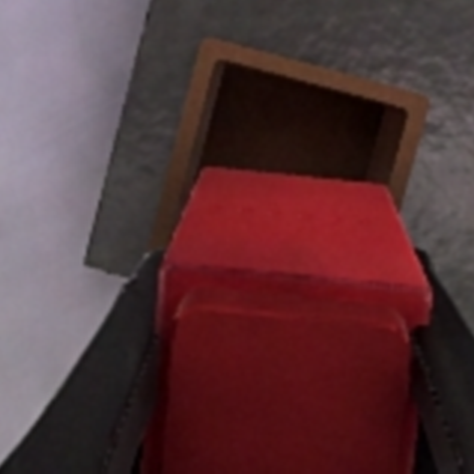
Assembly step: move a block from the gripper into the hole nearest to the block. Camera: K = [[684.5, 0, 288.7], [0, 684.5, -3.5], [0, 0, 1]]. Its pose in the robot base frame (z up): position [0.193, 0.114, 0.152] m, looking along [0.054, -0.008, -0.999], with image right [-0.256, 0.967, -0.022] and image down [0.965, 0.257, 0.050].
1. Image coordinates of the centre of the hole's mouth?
(286, 178)

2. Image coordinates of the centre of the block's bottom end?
(285, 267)

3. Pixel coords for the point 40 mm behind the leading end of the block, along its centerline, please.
(283, 428)

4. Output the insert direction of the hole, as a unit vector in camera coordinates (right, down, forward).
[0.02, -0.05, 1.00]

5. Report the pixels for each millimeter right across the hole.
5.7

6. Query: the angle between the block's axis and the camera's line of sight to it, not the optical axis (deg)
24.3°

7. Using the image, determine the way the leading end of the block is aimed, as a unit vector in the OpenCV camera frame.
[0.00, -0.05, 1.00]

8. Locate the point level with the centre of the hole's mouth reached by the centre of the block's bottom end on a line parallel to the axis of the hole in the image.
(286, 252)

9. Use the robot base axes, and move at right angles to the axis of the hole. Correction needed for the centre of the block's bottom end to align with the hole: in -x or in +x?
-x

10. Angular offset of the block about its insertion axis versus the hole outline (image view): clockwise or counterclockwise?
counterclockwise

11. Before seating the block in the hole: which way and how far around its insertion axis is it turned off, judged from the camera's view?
counterclockwise 9.0°

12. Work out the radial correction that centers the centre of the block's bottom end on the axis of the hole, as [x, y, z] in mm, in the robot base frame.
[-12.8, -3.3, 0.0]

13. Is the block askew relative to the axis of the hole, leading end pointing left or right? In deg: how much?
left, 1.2°

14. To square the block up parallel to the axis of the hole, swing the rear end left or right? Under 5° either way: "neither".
neither

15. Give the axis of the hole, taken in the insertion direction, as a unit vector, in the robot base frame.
[0.00, 0.00, -1.00]

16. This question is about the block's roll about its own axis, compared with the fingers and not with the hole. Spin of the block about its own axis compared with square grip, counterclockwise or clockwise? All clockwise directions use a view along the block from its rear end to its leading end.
clockwise

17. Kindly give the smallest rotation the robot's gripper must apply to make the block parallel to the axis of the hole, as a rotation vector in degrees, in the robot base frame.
[1, 0, 0]

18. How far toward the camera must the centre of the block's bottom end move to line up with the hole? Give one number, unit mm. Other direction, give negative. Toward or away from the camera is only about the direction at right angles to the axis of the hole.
13.2

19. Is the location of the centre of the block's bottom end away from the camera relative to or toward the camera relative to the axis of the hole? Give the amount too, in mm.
away, 13.2 mm

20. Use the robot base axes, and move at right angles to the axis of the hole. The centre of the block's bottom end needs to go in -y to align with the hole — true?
yes

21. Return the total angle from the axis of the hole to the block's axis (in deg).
1.2°
